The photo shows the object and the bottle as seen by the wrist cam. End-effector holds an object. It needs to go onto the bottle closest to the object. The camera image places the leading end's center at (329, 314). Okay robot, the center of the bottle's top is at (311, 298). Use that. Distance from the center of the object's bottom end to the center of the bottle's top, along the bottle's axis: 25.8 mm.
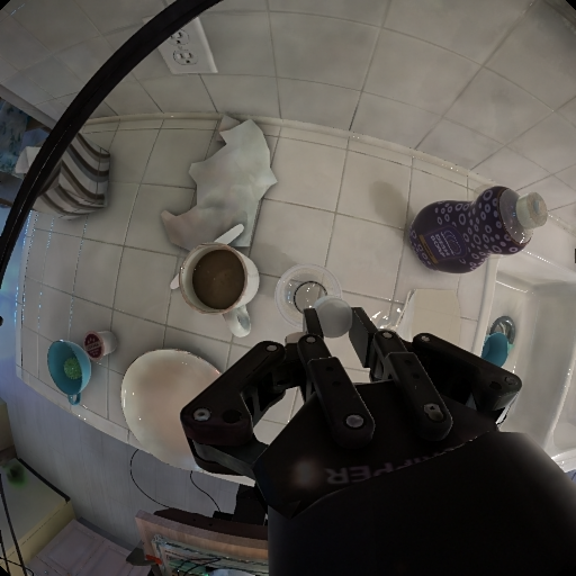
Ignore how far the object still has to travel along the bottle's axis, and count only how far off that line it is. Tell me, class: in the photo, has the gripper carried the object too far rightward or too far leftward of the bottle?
It has carried it too far rightward.
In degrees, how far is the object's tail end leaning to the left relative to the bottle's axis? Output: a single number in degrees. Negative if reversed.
-5.1
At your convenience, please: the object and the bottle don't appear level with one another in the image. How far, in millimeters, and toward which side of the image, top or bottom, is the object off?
Toward the bottom, 9 mm
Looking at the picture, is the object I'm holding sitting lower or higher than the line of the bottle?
lower
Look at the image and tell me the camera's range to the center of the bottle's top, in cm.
20.3 cm
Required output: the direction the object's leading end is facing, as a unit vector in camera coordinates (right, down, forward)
[-0.05, -0.09, 0.99]
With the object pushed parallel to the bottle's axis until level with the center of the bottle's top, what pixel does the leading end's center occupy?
(325, 311)
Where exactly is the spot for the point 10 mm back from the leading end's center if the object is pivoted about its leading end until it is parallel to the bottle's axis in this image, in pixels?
(331, 316)
